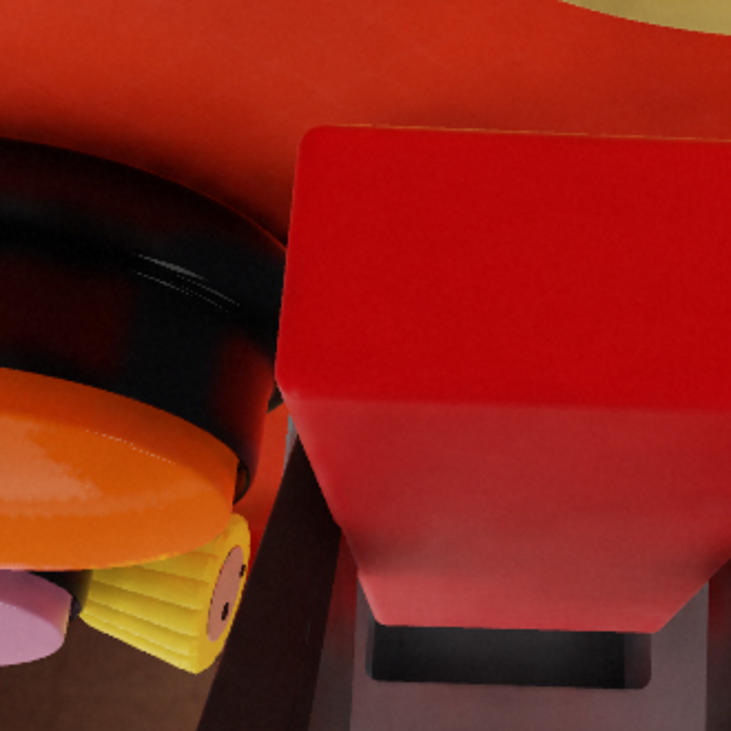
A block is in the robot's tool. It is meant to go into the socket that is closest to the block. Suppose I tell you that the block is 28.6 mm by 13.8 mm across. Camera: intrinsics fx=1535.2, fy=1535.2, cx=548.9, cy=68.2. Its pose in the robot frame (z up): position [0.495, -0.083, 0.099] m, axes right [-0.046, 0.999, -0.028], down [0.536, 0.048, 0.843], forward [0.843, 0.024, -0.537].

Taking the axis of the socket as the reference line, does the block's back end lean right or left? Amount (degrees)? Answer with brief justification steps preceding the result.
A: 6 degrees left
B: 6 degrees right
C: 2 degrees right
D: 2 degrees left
Leading end at [520, 557]
50 mm back along its center line: [545, 445]
If it were straight, that would be at [565, 373]
The difference has a component of 20.1 px left
At about 13.91 px/mm, that's 20.1 / 13.91 = 1.4 mm
Its back end leans asin(1.4 / 50) = 2° that way, so its leading end points right
Answer: D

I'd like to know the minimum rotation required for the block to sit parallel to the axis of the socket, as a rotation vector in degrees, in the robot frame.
[0, -6, -1]

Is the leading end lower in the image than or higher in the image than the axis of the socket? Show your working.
Leading end at [520, 557], socket at [510, 609]
Gap along the axis ≈ 15.1 mm
Pushed straight in, it lands at [511, 594]
Its miss has a component of 14.8 px up in the image
Scale that way ≈ 9.54 px/mm
Offset = 14.8 / 9.54 = 1.6 mm
Answer: Higher

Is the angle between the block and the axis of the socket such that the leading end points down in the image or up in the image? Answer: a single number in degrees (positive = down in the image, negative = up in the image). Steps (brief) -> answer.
Leading end at [520, 557]
50 mm back along its center line: [545, 445]
If it were straight, that would be at [565, 373]
The difference has a component of 71.1 px down in the image
At about 13.44 px/mm, that's 71.1 / 13.44 = 5.3 mm
Its back end leans asin(5.3 / 50) = 6° that way, so its leading end points up in the image
Answer: -6

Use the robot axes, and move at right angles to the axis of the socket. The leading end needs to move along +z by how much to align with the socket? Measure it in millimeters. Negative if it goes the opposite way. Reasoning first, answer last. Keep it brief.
Move right ≈ -0.1 mm, along [0.03, 1.00, -0.03]
Move down in the image ≈ 1.5 mm, along [0.00, 0.03, 1.00]
z: -0.1 × -0.03 + 1.5 × 1.0 = 1.5 mm
Answer: 1.5
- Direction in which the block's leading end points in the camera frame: [-0.05, 0.44, 0.90]
